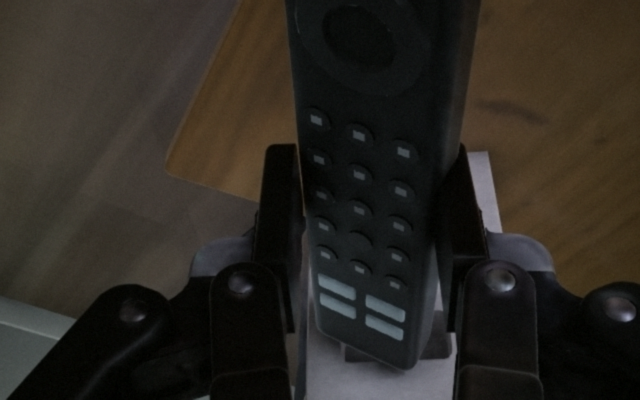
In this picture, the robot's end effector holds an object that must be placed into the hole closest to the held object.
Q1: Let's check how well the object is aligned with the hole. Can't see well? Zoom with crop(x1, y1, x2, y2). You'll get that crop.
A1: crop(220, 20, 600, 400)
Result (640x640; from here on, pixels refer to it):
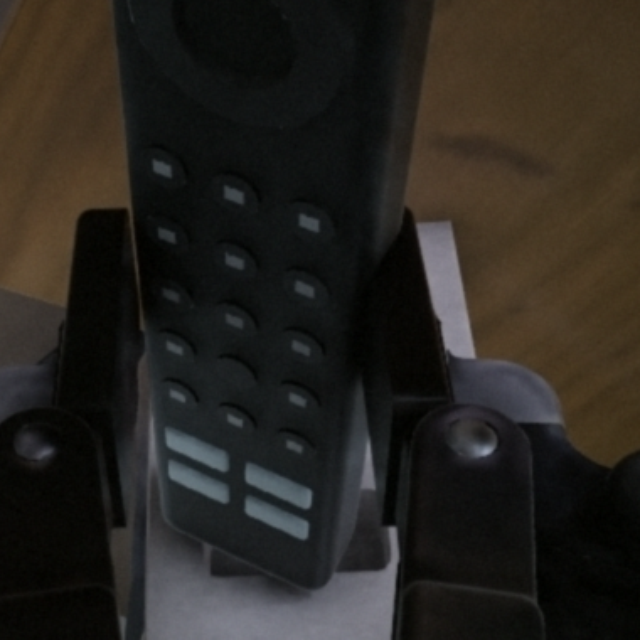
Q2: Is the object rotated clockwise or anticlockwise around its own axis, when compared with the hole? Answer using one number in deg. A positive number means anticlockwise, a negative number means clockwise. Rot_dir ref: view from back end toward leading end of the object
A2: -28
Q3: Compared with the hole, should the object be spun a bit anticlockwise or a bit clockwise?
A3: anticlockwise
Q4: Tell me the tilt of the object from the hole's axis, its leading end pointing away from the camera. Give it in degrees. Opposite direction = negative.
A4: 0
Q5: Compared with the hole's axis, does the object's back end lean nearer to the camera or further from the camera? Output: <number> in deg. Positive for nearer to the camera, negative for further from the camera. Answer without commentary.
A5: 0
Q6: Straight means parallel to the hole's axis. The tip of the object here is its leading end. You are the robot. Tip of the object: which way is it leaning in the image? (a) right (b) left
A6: b
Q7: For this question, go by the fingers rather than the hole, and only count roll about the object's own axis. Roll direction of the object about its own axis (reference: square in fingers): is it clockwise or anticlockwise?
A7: Clockwise
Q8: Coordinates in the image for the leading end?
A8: (257, 530)
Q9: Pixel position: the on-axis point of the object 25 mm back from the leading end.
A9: (260, 456)
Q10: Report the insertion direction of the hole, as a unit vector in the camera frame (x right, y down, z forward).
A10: [0.11, 0.62, 0.77]
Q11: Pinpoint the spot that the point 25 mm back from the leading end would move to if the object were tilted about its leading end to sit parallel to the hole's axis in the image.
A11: (249, 456)
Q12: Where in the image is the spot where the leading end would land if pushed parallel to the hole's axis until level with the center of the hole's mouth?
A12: (258, 534)
